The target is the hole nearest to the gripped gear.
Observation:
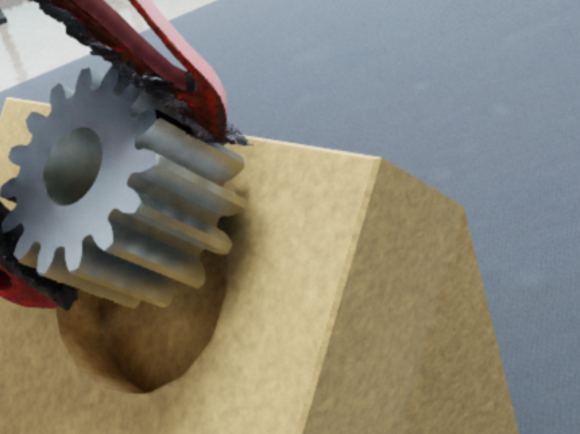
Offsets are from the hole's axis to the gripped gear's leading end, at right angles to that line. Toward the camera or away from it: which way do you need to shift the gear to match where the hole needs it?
Away
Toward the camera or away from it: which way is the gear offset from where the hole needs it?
Toward
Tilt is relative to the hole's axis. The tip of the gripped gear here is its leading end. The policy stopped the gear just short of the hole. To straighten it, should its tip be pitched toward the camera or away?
Its tip should be pitched away from the camera.
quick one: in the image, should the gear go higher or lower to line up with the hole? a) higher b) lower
b
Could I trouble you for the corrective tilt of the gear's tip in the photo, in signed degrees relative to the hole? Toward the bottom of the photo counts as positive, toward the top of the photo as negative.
-3°
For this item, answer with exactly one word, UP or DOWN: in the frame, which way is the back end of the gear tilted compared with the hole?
UP
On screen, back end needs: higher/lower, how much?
Lower, 3°
